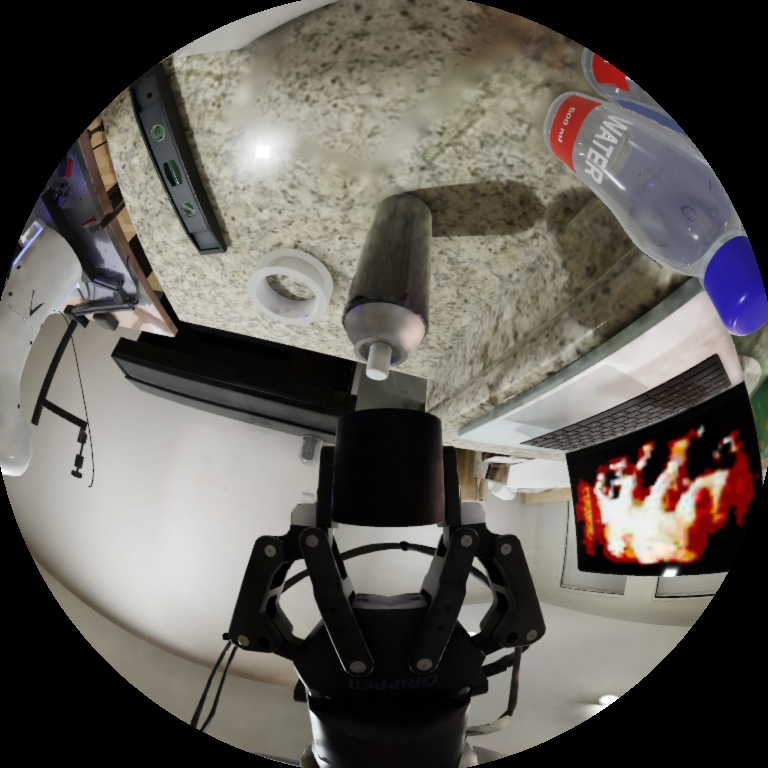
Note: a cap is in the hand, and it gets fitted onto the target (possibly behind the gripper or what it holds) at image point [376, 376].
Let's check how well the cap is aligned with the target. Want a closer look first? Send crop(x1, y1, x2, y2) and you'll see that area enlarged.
crop(290, 330, 490, 530)
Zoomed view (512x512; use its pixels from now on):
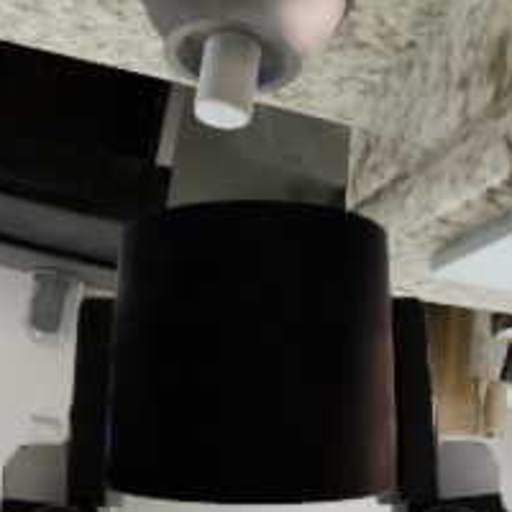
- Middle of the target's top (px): (222, 117)
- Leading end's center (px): (253, 243)
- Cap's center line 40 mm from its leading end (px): (250, 454)
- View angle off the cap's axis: 74.0 degrees
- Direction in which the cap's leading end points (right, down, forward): [0.02, -0.91, 0.42]
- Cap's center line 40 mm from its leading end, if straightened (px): (225, 452)
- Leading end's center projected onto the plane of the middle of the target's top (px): (268, 126)
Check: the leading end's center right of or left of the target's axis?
Right
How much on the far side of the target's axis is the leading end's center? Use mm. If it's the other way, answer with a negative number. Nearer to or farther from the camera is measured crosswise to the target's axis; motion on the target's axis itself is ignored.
1
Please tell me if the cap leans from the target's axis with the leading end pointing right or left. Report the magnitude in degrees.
Left, 6.5 degrees
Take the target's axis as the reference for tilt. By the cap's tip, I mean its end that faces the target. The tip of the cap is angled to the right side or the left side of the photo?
It is angled to the left side.
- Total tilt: 6.5 degrees
